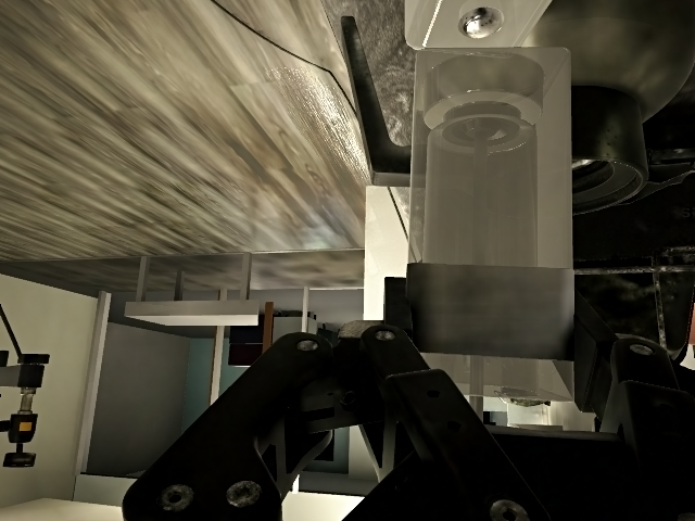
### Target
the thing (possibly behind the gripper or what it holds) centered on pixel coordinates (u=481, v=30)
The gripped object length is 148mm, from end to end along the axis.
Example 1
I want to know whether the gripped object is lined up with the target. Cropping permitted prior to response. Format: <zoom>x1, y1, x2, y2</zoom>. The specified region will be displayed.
<zoom>360, 0, 590, 230</zoom>
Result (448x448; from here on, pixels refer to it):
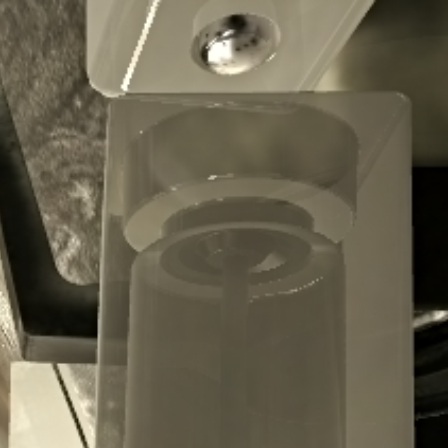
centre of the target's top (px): (235, 58)
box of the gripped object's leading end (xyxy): [102, 87, 416, 220]
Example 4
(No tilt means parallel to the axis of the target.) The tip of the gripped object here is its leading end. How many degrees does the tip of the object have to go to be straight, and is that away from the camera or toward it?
5°, away from the camera
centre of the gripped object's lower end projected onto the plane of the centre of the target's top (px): (232, 56)
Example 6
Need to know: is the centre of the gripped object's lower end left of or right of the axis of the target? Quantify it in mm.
1 mm left
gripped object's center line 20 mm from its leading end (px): (235, 268)
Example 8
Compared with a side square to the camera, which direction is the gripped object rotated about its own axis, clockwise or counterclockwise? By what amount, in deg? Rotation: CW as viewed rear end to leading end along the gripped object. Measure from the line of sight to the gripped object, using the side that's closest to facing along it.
8 degrees clockwise
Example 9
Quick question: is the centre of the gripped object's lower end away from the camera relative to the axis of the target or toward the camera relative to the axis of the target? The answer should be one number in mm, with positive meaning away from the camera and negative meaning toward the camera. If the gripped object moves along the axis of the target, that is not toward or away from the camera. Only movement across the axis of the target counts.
-1
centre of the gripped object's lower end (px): (237, 162)
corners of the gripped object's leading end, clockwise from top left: (108, 90), (416, 87), (339, 220), (102, 218)
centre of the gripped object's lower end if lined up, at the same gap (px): (240, 164)
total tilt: 6 degrees
